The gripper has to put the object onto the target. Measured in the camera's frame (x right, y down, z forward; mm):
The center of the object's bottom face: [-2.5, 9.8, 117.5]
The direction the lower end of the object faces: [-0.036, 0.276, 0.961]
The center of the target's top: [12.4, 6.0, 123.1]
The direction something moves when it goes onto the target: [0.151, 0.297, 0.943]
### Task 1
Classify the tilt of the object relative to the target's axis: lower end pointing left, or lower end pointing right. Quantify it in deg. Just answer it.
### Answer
10.8° left
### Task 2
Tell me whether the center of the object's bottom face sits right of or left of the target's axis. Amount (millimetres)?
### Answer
14.1 mm left
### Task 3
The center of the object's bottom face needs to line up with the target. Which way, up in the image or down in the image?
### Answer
up
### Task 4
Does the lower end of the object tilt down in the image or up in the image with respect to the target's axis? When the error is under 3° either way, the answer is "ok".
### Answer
ok
